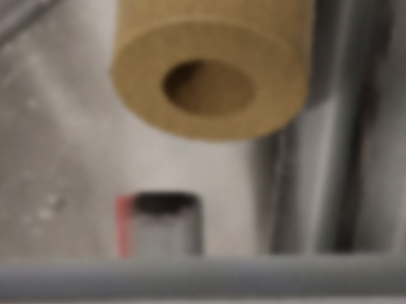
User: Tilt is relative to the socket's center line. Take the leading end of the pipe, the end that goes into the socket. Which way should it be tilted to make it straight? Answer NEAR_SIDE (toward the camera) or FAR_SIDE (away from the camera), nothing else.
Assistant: FAR_SIDE
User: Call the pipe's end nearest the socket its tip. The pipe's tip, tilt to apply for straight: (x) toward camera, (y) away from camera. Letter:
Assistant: y
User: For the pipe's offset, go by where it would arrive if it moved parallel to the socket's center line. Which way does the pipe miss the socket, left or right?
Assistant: left
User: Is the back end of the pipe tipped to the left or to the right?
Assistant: right
